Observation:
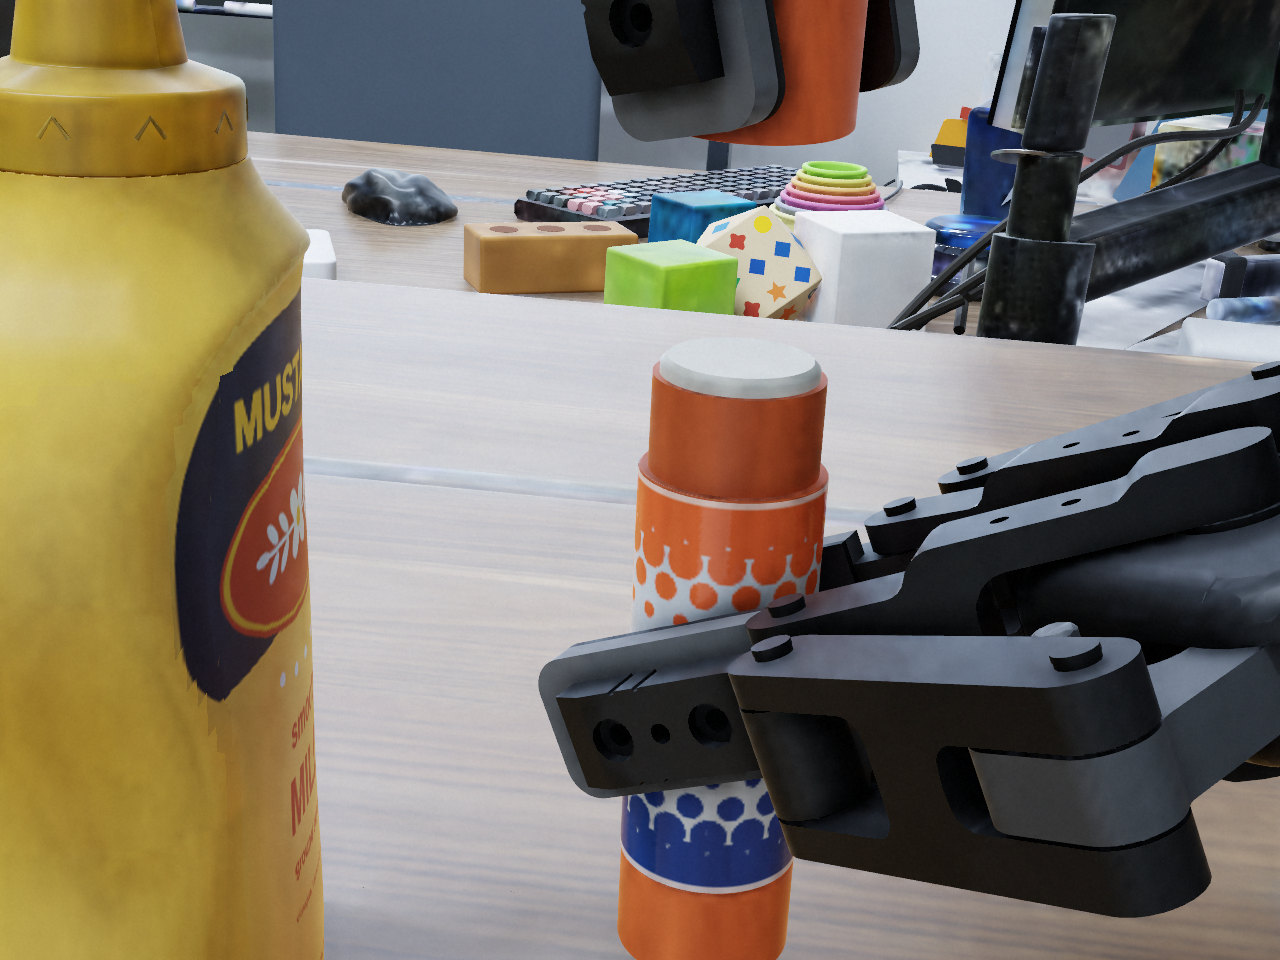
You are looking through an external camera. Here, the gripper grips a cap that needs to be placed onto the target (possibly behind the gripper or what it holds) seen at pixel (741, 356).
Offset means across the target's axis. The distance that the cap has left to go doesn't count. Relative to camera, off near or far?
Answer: Near

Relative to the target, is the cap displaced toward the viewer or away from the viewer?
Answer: Toward the viewer

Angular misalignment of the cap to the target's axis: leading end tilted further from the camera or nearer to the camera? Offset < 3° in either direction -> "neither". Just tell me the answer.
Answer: Further

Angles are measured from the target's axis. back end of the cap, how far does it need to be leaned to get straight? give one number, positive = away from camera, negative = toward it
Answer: +6°

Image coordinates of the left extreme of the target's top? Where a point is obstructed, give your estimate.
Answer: x=661, y=350

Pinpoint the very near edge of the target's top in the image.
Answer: x=740, y=379

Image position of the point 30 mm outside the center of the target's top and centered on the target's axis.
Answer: x=758, y=141

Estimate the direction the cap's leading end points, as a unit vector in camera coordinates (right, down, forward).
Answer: [-0.05, 0.90, 0.43]

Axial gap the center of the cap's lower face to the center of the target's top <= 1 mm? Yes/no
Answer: No

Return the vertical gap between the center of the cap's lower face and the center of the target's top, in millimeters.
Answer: 33

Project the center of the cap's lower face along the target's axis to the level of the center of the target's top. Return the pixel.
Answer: x=734, y=358
